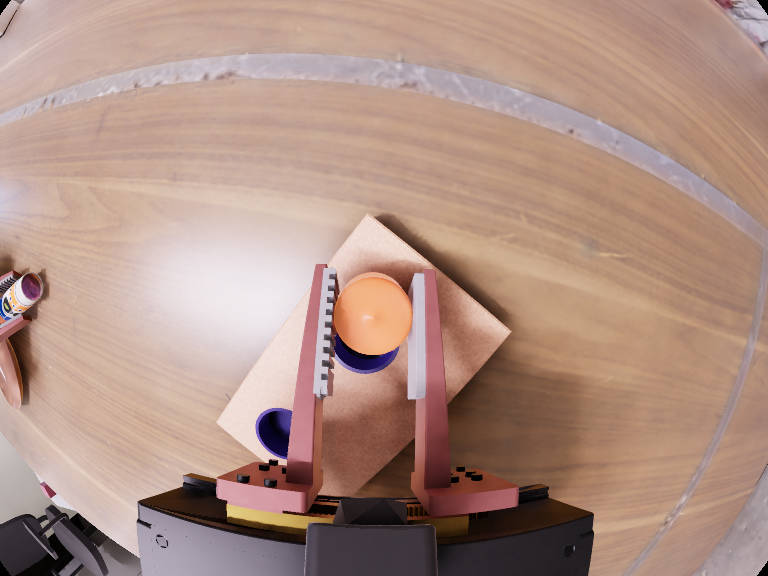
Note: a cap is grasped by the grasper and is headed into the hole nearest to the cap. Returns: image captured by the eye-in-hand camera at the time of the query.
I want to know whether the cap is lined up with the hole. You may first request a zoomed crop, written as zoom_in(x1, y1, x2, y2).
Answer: zoom_in(250, 160, 490, 400)
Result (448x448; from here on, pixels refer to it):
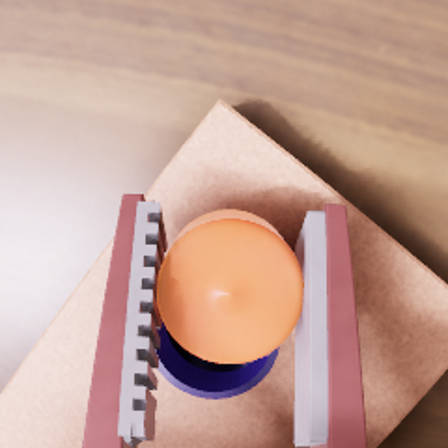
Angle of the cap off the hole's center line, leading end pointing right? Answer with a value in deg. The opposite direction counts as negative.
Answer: -5
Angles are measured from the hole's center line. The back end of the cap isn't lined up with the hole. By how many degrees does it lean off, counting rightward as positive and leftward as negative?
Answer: +5°
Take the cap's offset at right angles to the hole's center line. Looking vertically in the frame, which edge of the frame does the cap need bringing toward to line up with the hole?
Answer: The bottom edge
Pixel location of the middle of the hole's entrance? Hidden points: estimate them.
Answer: [212, 335]
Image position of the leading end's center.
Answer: [229, 272]
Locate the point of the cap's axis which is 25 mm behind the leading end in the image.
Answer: [230, 294]
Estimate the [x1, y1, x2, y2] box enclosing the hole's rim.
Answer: [153, 276, 272, 392]
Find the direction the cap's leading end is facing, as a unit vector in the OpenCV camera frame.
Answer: [-0.04, -0.10, 0.99]
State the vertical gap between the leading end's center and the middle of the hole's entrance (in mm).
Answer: 5.0 mm
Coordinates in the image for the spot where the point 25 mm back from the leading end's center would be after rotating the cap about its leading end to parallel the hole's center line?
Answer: [217, 294]
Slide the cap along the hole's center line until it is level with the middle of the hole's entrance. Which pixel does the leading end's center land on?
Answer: [231, 268]
